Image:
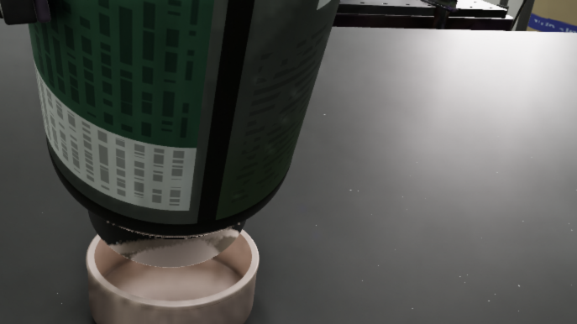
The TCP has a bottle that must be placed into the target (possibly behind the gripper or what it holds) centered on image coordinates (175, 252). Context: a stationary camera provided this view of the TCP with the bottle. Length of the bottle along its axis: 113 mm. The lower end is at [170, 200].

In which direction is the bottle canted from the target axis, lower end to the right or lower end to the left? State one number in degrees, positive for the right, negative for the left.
-2
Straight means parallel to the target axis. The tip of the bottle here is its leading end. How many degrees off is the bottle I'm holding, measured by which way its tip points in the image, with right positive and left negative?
-2°
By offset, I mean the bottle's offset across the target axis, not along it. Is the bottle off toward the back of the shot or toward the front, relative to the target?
Toward the back
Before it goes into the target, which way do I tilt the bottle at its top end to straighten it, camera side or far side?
Far side
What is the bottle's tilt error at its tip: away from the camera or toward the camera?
The tip is off by 23° away from the camera.
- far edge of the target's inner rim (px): [175, 212]
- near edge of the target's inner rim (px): [174, 302]
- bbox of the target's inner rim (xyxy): [94, 213, 252, 302]
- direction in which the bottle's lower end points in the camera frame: [-0.21, 0.62, 0.75]
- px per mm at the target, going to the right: 3.2
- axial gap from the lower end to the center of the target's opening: 18.7 mm
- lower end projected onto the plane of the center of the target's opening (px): [169, 250]
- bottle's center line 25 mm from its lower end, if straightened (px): [171, 124]
